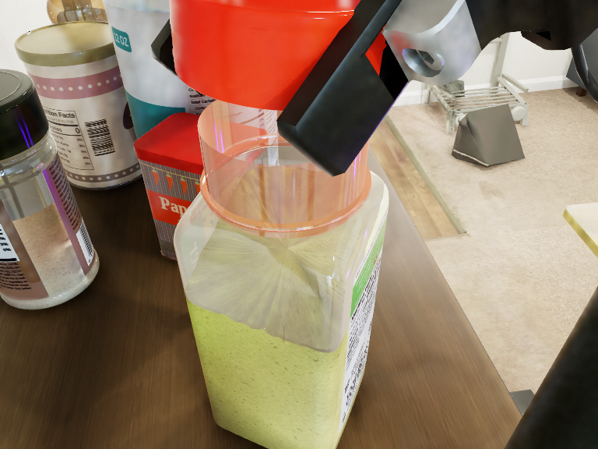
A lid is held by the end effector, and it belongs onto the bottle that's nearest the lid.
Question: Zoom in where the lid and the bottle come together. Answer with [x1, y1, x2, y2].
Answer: [110, 0, 450, 340]
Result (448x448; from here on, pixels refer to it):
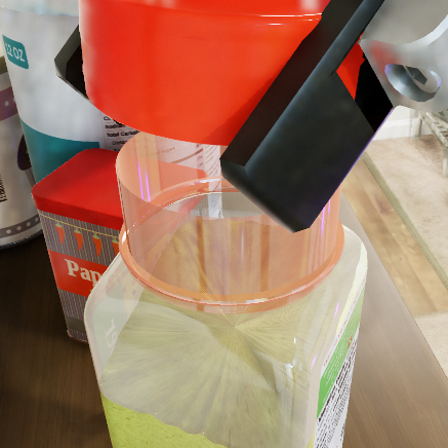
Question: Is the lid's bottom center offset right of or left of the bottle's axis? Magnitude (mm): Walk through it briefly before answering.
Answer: Bottom at (228, 87), bottle at (232, 228)
Gap along the axis ≈ 33.3 mm
Pushed straight on, it lands at (232, 228)
Its miss has a component of 0.1 px right
Scale that way ≈ 4.31 px/mm
Offset = 0.1 / 4.31 = 0.0 mm
Answer: 0.0 mm
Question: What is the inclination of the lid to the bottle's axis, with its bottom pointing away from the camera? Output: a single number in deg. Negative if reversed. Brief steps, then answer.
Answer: Bottom at (228, 87)
10 mm back along its center line: (230, 34)
If it were straight, that would be at (227, 35)
The difference has a component of 0.4 px away from the camera
At about 1.68 px/mm, that's 0.4 / 1.68 = 0.2 mm
Its back end leans asin(0.2 / 10) = 1° that way, so its bottom points towards the camera
Answer: -1
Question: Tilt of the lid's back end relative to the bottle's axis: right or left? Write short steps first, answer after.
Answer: Bottom at (228, 87)
10 mm back along its center line: (230, 34)
If it were straight, that would be at (227, 35)
The difference has a component of 3.4 px right
At about 5.31 px/mm, that's 3.4 / 5.31 = 0.6 mm
Its back end leans asin(0.6 / 10) = 3° that way, so its bottom points left
Answer: Right
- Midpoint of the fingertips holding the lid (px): (152, 157)
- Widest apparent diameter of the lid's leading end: 281 px
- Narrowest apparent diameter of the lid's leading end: 102 px
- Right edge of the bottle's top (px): (344, 226)
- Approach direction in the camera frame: [0.00, 0.77, 0.64]
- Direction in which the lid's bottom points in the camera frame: [-0.06, 0.79, 0.61]
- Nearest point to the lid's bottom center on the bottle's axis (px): (228, 87)
